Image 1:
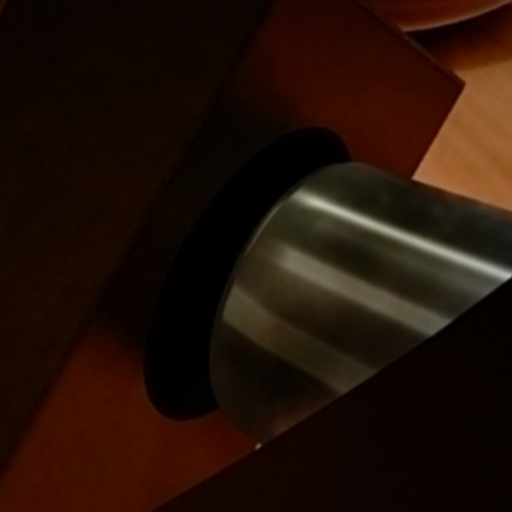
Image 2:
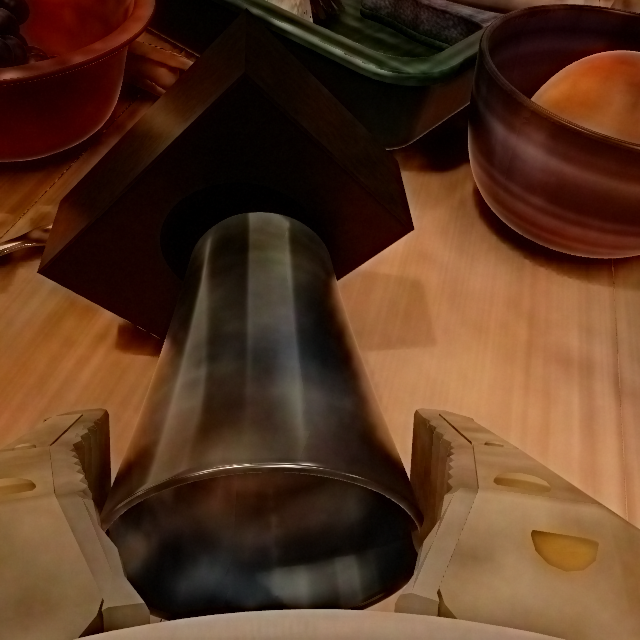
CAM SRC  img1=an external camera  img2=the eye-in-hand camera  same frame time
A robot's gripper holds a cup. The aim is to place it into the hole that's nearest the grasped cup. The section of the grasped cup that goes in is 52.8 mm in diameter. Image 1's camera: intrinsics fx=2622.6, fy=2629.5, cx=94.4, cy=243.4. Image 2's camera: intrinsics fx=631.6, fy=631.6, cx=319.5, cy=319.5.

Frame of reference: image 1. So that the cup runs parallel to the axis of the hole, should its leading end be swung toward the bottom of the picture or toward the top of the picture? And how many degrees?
4° up
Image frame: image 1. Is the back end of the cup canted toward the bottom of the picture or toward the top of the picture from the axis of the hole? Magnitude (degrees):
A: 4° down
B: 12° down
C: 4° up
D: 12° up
C
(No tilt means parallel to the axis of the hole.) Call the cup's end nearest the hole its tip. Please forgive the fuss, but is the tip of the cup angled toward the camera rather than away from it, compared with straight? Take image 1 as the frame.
No
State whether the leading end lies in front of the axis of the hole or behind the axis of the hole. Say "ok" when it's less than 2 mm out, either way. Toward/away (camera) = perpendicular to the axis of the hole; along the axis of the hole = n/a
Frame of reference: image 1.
Behind
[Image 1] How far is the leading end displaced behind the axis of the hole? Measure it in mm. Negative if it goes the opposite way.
8.8
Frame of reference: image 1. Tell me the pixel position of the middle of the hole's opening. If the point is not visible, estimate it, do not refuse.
[251, 275]
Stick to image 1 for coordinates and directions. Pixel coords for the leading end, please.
[295, 293]
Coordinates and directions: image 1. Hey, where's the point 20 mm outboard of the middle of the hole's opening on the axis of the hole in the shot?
[348, 333]
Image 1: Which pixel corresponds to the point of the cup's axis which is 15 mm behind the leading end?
[368, 328]
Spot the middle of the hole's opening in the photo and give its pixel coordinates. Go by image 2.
[240, 247]
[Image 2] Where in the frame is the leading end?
[261, 267]
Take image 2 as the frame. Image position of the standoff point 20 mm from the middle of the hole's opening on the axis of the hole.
[239, 289]
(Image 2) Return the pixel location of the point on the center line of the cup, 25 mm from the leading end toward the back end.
[261, 316]
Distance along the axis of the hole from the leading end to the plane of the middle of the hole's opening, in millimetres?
4.3 mm
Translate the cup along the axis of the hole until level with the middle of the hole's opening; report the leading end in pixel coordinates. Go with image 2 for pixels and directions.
[261, 258]
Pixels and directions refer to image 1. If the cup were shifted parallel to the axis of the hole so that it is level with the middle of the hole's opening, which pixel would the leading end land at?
[275, 281]
